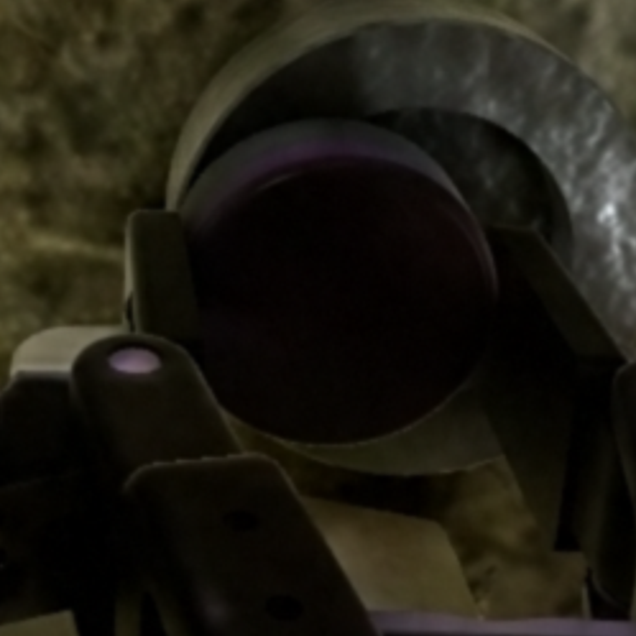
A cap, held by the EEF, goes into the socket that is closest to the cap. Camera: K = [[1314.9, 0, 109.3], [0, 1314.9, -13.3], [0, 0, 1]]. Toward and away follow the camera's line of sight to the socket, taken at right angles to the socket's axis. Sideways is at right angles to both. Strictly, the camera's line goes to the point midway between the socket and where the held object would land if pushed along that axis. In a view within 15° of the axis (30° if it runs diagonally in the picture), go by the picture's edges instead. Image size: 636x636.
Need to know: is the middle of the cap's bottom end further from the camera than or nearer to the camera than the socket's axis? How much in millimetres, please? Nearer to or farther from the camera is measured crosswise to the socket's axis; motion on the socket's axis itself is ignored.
nearer, 5.8 mm

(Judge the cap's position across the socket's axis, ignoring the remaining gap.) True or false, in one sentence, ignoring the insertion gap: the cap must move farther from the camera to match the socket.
True, it must move farther from the camera.

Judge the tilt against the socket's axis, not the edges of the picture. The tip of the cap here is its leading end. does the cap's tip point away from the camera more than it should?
no

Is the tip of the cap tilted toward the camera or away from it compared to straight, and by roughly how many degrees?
Toward the camera, 4°

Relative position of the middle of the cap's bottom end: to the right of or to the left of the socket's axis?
left

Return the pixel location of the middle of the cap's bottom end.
(318, 257)

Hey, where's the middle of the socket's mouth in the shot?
(415, 257)

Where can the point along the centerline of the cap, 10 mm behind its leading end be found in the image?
(332, 296)

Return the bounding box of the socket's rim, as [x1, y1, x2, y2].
[259, 108, 573, 399]

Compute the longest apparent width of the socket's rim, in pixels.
316 px

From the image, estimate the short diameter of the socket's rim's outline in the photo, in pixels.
289 px

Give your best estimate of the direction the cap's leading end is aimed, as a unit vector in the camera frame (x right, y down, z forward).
[-0.02, -0.27, 0.96]

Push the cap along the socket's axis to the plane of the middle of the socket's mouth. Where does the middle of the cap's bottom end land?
(317, 253)
